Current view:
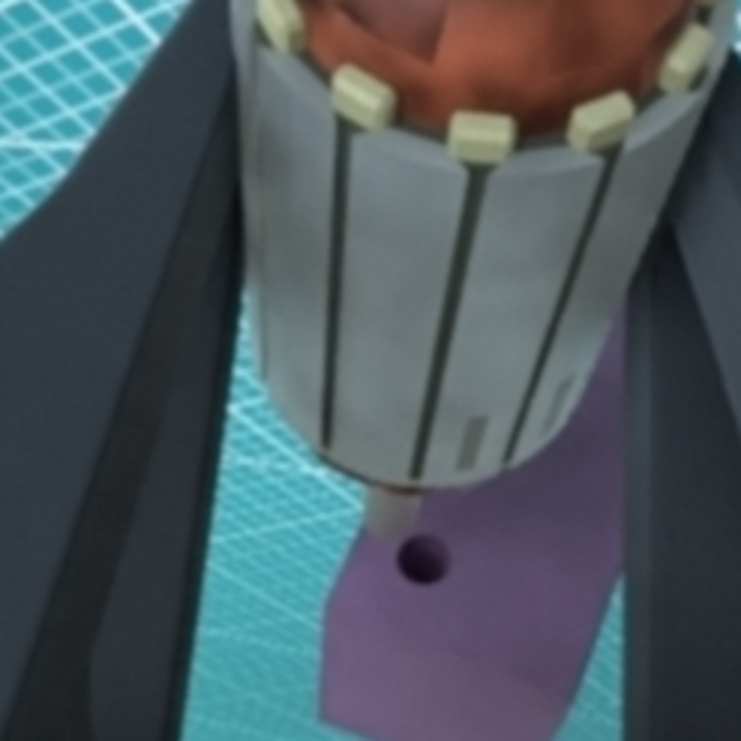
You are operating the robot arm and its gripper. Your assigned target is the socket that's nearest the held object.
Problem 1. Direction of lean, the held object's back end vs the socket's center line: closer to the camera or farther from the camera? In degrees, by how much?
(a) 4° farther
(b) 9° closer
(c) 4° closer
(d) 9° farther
c
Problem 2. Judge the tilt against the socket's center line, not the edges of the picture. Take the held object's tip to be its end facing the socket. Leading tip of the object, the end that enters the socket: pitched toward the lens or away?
Away
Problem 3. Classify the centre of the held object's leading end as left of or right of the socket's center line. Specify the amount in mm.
5 mm left
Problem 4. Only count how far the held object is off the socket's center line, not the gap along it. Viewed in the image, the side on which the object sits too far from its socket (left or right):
Left
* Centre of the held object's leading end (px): x=388, y=517
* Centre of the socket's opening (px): x=423, y=559
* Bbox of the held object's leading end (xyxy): [361, 492, 414, 542]
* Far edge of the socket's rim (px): x=428, y=534
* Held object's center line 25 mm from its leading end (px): x=403, y=433
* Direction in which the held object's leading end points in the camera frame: [-0.10, 0.35, 0.93]
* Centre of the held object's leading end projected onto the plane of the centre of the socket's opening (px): x=382, y=555
